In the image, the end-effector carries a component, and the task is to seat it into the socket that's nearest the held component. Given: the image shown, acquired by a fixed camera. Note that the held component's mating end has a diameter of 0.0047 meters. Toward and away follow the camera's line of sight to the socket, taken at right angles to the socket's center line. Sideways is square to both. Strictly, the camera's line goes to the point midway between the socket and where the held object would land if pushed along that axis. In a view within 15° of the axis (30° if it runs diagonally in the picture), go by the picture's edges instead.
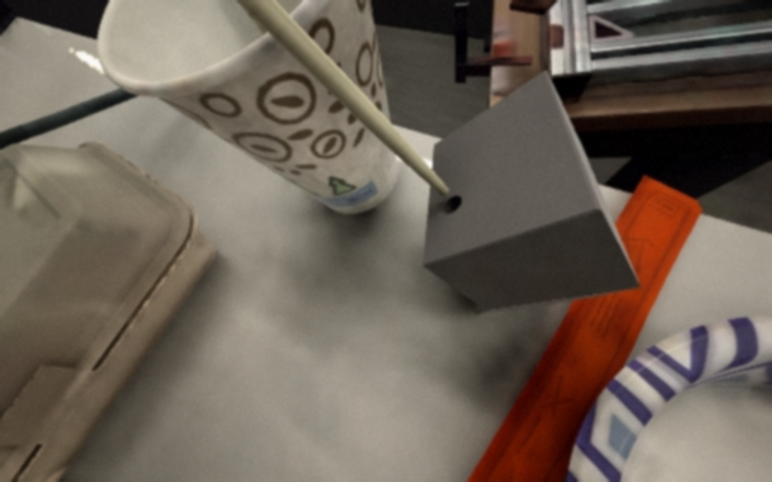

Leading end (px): (445, 192)
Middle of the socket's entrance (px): (452, 204)
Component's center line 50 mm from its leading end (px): (308, 52)
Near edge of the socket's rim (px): (457, 209)
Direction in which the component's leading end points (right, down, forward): [0.70, 0.50, 0.52]
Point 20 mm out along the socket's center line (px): (408, 162)
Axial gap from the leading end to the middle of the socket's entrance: 2.1 mm
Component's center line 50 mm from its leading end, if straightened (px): (306, 53)
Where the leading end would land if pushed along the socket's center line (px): (449, 196)
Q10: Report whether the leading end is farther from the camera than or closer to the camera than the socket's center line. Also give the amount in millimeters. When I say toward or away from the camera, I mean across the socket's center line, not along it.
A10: Farther, 3.8 mm
